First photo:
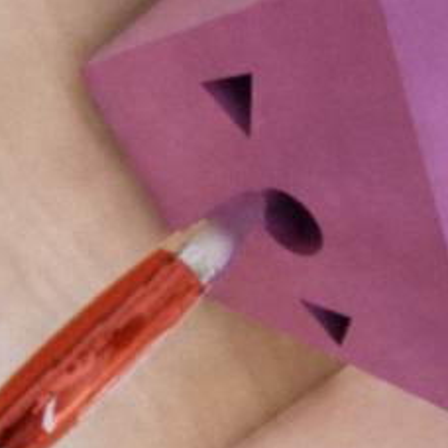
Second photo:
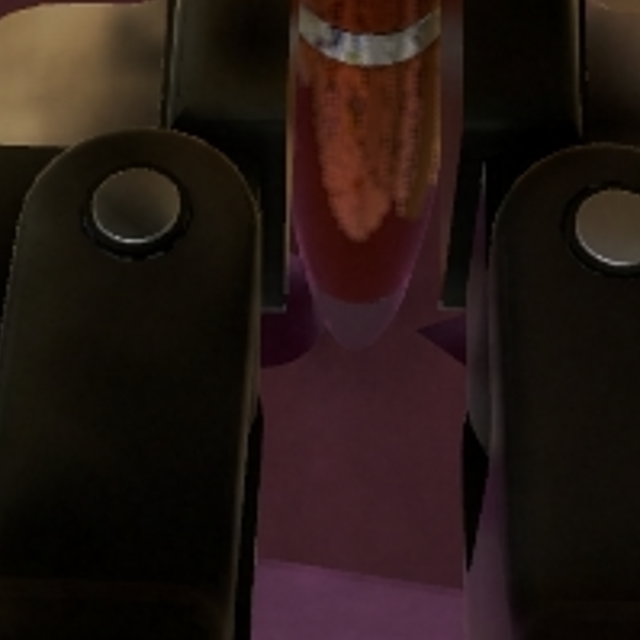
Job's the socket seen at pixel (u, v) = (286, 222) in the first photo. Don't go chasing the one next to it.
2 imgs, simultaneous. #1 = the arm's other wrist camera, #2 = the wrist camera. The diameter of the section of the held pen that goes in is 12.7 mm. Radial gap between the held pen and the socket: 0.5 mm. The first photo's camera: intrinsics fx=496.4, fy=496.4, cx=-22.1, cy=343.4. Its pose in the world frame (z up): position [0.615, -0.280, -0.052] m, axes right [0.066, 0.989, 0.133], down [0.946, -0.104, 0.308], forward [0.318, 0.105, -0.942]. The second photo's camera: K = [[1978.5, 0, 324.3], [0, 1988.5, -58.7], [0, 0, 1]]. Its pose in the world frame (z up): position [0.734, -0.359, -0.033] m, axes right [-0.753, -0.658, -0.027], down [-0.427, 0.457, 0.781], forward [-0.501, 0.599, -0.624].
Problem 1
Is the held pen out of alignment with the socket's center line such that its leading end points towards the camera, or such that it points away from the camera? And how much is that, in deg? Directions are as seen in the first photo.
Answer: towards, 3°
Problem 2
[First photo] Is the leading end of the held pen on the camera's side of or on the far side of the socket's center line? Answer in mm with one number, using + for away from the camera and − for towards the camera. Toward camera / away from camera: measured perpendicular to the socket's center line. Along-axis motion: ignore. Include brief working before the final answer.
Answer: The first photo: leading end at (257, 198), socket at (286, 222)
The second photo: leading end at (355, 333), socket at (259, 304)
Let g be the gap along the axis, d the offset away from the first photo's camera, and s the offset downward in the first photo
s ≈ -5.7 mm
In the first photo it looks 0.6 mm out along the axis: 0.89 g + 0.45 d + 0.01 s = 0.6
In the second photo it looks 9.5 mm across the axis (right is positive): -0.57 d - 0.82 s = 9.5
Solving: g = 5.0 mm, d = -8.5 mm
Answer: -8.5
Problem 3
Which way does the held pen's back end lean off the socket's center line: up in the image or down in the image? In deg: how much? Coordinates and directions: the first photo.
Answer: down, 6°
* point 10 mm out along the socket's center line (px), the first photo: (235, 261)
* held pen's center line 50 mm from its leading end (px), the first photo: (15, 425)
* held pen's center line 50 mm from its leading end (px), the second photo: (370, 26)
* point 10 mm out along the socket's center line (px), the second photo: (270, 254)
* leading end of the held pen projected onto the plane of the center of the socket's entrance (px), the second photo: (348, 357)
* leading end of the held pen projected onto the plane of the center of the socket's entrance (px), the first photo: (285, 176)
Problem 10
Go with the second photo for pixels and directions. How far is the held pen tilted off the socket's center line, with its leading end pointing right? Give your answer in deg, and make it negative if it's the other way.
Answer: 6
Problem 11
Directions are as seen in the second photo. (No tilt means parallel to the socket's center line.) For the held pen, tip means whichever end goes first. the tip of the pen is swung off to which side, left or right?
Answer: right
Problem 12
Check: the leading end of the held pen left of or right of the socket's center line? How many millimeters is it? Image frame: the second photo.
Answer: right, 9.7 mm
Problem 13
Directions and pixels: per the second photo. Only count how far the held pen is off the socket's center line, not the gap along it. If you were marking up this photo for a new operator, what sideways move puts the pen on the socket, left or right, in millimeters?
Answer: Left, 9.7 mm
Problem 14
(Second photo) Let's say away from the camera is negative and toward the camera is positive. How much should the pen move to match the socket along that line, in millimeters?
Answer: -3.1 mm
